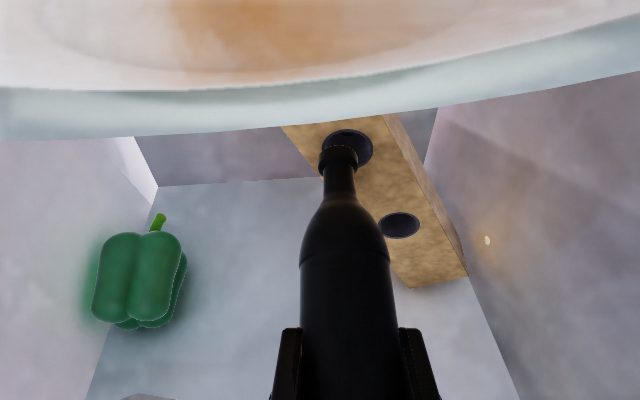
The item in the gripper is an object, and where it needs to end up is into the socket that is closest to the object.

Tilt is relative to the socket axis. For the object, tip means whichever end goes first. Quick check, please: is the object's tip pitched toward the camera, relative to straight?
Yes

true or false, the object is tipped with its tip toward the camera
true

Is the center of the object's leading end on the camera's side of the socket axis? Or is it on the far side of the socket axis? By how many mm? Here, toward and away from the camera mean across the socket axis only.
0 mm

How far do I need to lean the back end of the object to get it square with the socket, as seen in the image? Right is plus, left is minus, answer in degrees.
-5.0°

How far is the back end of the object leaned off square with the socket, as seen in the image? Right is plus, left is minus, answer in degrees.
5.0°

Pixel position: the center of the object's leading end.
(337, 157)

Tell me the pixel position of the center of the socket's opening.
(347, 150)

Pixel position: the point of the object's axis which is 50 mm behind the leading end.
(344, 266)

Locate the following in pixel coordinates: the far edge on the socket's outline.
(346, 167)

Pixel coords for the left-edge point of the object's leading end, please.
(317, 157)

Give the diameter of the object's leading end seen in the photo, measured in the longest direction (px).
40 px

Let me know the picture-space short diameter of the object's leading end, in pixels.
26 px

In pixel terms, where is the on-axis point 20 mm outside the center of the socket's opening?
(346, 182)

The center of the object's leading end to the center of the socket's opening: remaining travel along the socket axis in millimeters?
5 mm

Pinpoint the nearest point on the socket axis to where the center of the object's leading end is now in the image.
(347, 158)

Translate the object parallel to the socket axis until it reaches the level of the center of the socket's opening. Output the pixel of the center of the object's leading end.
(337, 149)
